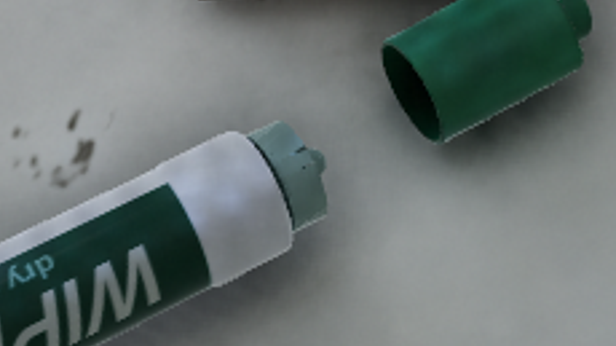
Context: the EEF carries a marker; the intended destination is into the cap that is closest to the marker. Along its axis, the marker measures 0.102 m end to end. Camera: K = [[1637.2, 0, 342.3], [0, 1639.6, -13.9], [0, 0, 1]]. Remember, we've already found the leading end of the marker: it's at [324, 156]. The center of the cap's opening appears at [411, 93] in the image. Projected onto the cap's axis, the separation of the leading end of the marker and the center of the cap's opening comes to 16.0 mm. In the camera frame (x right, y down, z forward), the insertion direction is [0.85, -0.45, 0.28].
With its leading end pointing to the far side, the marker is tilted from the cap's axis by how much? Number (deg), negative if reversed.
4
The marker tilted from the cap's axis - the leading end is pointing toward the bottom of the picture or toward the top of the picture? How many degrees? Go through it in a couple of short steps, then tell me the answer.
Leading end at [324, 156]
30 mm back along its center line: [120, 258]
If it were straight, that would be at [123, 269]
The difference has a component of 10.9 px toward the top of the picture
At about 7.92 px/mm, that's 10.9 / 7.92 = 1.4 mm
Its tail end leans asin(1.4 / 30) = 3° that way, so its leading end points toward the bottom of the picture
=> 3 degrees down
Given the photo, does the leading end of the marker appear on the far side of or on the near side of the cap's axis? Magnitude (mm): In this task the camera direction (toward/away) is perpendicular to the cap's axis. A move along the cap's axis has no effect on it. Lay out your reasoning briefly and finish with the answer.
Leading end at [324, 156], cap at [411, 93]
Gap along the axis ≈ 16.0 mm
Pushed straight in, it lands at [425, 100]
Its miss has a component of 8.8 px to the near side
Scale that way ≈ 2.09 px/mm
Offset = 8.8 / 2.09 = 4.2 mm
=> 4.2 mm to the near side
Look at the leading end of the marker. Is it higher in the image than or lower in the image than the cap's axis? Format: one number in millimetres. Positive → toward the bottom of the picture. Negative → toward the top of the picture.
1.8
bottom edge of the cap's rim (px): [437, 140]
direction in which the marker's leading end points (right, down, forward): [0.85, -0.39, 0.34]
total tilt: 5 degrees
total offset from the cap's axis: 4.6 mm
